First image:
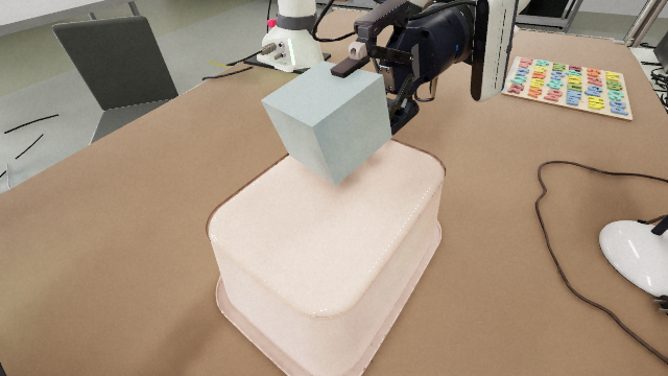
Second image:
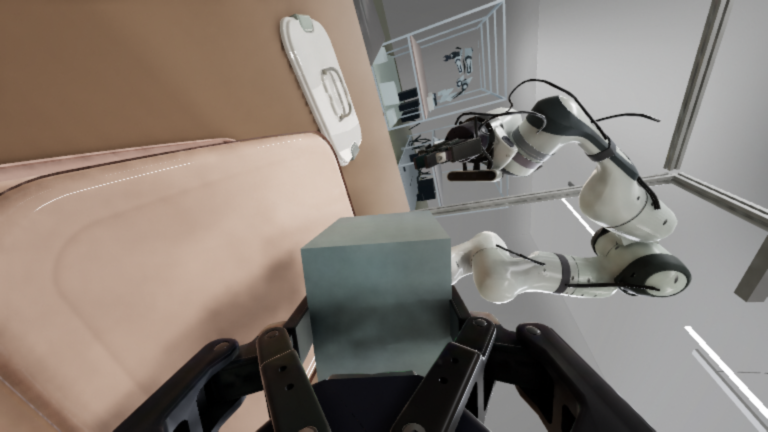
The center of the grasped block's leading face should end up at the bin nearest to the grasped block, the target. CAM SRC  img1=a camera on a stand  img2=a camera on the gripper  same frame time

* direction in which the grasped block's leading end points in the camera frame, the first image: [0.27, 0.64, 0.72]
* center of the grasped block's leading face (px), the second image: [331, 288]
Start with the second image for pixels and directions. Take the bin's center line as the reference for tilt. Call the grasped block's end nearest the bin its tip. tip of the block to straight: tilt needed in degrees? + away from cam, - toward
+15°
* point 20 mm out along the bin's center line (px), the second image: [316, 252]
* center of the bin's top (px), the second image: [296, 254]
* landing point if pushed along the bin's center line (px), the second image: [283, 290]
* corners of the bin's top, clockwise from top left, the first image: [213, 222], [339, 126], [437, 164], [328, 308]
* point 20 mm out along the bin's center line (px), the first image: [335, 179]
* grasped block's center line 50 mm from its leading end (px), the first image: [326, 112]
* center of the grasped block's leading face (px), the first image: [339, 147]
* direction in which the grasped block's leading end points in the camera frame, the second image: [-1.00, 0.07, 0.05]
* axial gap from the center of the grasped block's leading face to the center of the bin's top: 42 mm
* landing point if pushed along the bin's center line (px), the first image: [339, 173]
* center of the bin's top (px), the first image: [335, 191]
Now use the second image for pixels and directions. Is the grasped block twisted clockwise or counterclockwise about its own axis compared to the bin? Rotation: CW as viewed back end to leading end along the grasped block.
clockwise
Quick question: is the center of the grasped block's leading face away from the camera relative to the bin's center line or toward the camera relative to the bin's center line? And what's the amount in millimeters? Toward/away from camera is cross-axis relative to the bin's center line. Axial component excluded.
toward, 15 mm
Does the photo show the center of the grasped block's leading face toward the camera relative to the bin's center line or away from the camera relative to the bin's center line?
toward
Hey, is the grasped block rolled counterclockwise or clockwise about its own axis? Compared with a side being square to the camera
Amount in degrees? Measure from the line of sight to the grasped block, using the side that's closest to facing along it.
counterclockwise, 26°
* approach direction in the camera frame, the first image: [0.02, 0.72, 0.70]
